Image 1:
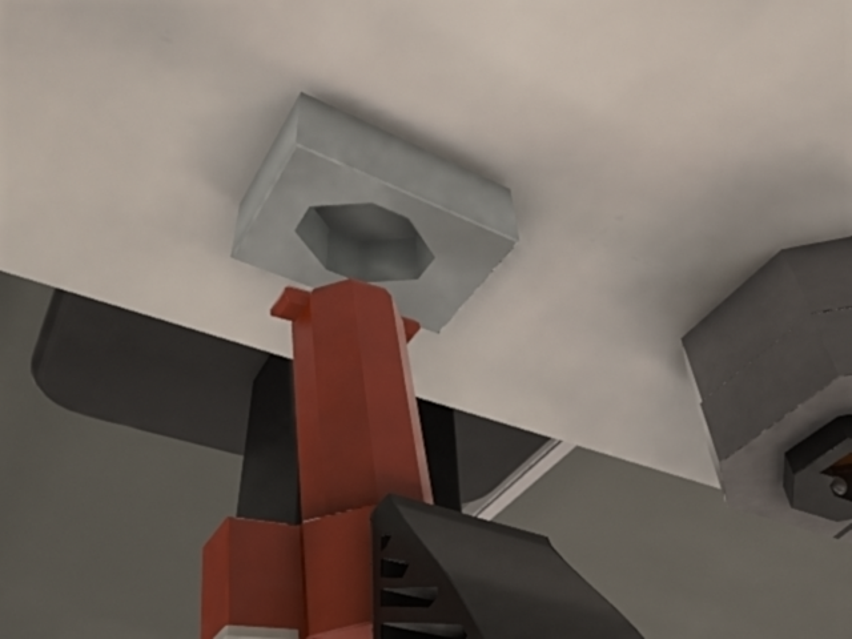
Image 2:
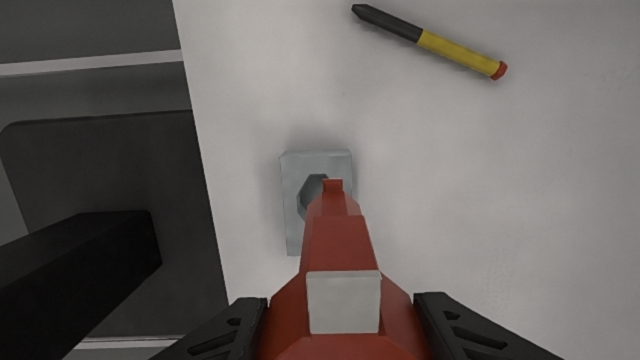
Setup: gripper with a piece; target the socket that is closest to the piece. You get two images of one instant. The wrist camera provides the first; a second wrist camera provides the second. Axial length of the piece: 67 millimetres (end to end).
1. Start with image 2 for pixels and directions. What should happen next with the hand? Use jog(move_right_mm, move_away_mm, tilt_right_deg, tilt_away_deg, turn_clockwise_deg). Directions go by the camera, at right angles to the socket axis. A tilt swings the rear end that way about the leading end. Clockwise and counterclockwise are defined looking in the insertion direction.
jog(-6.6, 8.2, 0, -7, 0)

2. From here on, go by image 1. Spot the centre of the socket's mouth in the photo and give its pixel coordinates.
[366, 244]

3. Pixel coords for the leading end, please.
[346, 310]

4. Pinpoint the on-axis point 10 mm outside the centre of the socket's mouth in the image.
[366, 274]

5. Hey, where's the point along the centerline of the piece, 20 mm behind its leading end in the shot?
[355, 394]

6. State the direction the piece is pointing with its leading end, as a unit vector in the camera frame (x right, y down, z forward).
[-0.14, -0.76, 0.63]

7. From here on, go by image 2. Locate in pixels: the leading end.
[333, 210]

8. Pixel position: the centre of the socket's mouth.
[318, 203]

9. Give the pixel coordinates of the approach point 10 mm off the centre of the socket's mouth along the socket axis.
[318, 210]

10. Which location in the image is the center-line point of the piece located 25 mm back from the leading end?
[335, 248]

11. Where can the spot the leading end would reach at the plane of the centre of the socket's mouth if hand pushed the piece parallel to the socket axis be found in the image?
[331, 188]

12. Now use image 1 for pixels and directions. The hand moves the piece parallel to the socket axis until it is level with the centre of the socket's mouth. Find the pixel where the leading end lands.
[349, 210]
